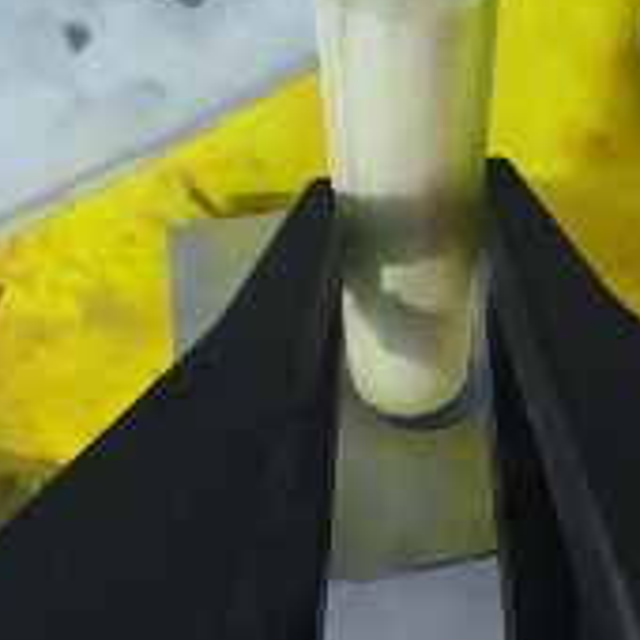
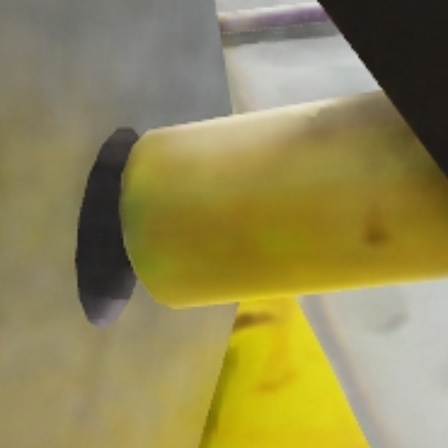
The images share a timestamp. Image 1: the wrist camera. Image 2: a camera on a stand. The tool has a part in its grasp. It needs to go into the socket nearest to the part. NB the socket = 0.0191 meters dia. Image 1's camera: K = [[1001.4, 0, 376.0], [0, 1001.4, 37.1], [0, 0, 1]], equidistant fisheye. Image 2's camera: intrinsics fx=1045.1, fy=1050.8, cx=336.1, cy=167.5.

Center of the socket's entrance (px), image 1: (422, 384)
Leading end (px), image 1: (408, 365)
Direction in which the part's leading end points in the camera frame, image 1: [0.02, 0.73, 0.69]
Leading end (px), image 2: (163, 218)
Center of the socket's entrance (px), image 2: (116, 227)
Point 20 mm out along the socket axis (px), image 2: (320, 251)
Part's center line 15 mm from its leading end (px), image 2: (306, 198)
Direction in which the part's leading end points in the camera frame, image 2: [-0.93, 0.14, 0.33]
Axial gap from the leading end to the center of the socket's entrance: 4.0 mm
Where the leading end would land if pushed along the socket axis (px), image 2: (124, 214)
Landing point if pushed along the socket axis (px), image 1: (408, 384)

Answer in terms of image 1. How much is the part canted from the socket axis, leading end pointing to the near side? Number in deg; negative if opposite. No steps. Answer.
-18

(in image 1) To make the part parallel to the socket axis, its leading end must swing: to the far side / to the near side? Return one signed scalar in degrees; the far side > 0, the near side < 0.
-18

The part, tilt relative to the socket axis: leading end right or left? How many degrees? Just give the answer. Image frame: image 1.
1° left

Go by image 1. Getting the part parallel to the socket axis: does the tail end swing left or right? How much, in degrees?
1° left
